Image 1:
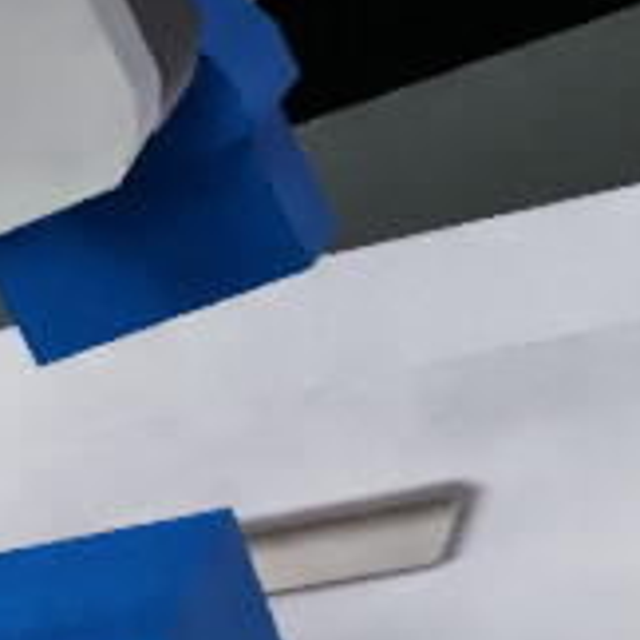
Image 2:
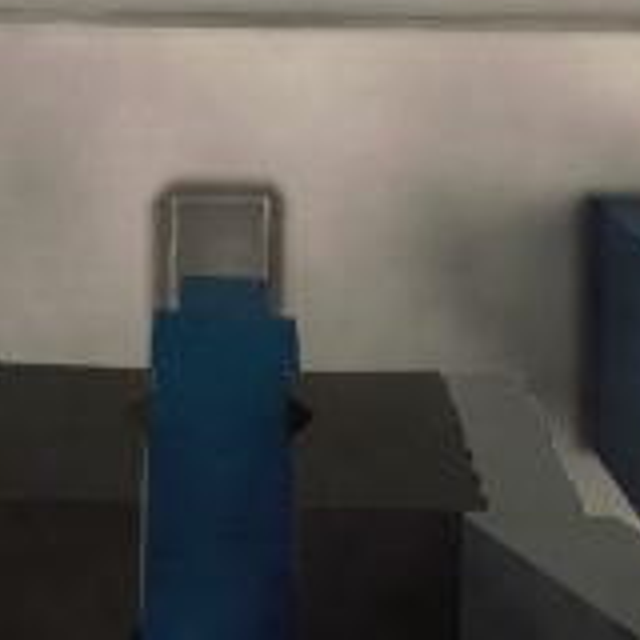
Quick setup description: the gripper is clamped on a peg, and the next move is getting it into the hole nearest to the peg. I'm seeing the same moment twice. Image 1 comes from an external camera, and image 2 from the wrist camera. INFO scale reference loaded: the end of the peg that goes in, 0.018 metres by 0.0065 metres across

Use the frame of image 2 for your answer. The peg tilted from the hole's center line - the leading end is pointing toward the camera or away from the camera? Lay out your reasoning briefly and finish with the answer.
If it were straight, the peg would be seen about 21° from end-on
It's seen about 28° from end-on
Its back end leans 28 - 21 = 7° away from the camera, so its leading end points toward the camera
=> Toward
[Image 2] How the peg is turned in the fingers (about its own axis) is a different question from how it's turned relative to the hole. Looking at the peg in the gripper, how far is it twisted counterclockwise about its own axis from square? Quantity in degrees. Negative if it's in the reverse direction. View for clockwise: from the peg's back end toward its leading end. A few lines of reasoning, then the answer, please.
Across its leading end, its midline runs from (179, 392) to (267, 394)
Square in the fingers, that would run from (179, 392) to (267, 394)
So it's rolled about 0°
=> 0
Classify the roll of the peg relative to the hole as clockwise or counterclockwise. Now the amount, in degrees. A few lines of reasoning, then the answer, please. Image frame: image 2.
Across its leading end, its midline runs from (179, 392) to (267, 394)
Matched to the hole, that would run from (179, 392) to (267, 394)
So it's rolled about 0°
=> 0 degrees
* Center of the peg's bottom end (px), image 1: (186, 298)
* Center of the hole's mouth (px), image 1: (282, 554)
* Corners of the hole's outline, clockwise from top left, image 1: (143, 549), (462, 490), (437, 560), (105, 618)
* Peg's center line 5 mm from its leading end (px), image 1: (148, 221)
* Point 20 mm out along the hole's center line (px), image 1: (168, 245)
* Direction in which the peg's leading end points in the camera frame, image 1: [0.47, 0.87, 0.15]
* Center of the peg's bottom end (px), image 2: (223, 393)
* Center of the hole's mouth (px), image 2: (219, 315)
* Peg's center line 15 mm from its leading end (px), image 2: (223, 519)
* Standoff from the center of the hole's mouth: 16.7 mm
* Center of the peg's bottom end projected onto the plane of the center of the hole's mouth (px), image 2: (221, 316)
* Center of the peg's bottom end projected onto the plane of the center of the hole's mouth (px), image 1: (281, 555)
